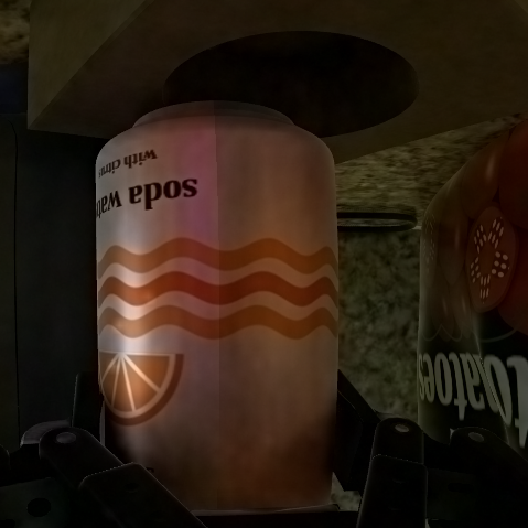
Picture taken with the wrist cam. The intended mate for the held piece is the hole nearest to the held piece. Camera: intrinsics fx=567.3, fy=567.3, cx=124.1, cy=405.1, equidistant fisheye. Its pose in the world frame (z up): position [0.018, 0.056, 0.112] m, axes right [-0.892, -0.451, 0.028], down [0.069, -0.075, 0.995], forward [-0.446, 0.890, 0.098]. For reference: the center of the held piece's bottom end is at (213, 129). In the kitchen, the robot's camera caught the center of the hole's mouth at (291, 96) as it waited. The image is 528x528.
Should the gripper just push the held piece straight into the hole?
No. Swing the held piece's rear end 3.0° closer to the camera, pivoting on its leading end. Shift the held piece 21.9 mm right and 13.6 mm closer to the camera. Then guide it straight in.

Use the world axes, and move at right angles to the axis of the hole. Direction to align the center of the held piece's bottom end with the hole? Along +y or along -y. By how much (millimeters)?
-y, 24.6 mm

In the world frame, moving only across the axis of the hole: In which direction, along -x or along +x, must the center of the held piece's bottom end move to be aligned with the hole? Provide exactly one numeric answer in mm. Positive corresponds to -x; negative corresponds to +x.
+7.6

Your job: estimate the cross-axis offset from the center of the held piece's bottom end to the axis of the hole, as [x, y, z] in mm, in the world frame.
[-7.6, -24.6, 0.0]

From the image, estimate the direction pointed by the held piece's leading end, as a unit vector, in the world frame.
[0.01, -0.06, -1.00]

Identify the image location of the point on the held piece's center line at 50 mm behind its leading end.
(217, 303)

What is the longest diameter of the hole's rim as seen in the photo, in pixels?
258 px

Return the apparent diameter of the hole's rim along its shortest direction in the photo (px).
109 px

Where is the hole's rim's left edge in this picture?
(163, 104)

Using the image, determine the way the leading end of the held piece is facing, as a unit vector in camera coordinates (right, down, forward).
[-0.01, -0.99, -0.15]

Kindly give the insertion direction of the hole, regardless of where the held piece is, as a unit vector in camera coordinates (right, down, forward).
[-0.03, -0.99, -0.10]

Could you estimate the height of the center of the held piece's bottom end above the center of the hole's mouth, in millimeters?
3.1 mm

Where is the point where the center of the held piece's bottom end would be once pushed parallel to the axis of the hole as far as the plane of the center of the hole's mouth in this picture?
(212, 119)
